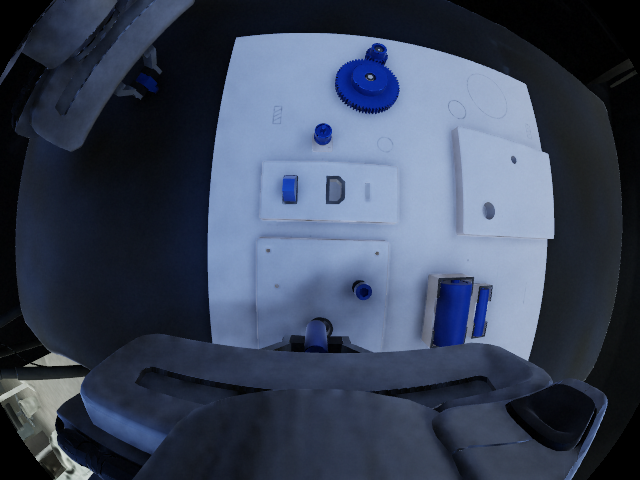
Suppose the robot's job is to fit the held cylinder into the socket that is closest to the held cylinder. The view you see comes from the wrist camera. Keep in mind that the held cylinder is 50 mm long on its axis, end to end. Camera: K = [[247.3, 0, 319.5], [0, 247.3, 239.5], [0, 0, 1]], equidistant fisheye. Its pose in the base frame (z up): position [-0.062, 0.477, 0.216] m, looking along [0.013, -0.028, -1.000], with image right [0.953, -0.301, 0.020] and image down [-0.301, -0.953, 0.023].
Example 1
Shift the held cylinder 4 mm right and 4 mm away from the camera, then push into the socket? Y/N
Yes. It's already straight, so go ahead.
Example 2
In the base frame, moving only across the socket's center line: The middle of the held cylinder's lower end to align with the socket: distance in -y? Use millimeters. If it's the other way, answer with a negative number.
5
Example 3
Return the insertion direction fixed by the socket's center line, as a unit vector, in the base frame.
[0.00, 0.00, -1.00]
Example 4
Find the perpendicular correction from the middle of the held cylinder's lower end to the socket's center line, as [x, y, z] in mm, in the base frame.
[2.4, -4.7, 0.0]
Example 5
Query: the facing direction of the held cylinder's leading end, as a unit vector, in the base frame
[0.00, -0.01, -1.00]
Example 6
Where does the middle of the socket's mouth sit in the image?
(320,329)
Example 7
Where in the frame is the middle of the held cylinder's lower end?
(316,328)
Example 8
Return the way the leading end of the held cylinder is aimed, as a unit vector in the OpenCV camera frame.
[-0.01, -0.01, 1.00]
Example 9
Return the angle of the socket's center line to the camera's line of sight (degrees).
22°
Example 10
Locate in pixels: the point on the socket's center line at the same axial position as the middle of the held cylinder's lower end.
(320,332)
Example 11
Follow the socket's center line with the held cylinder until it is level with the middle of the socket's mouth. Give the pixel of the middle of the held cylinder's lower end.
(316,325)
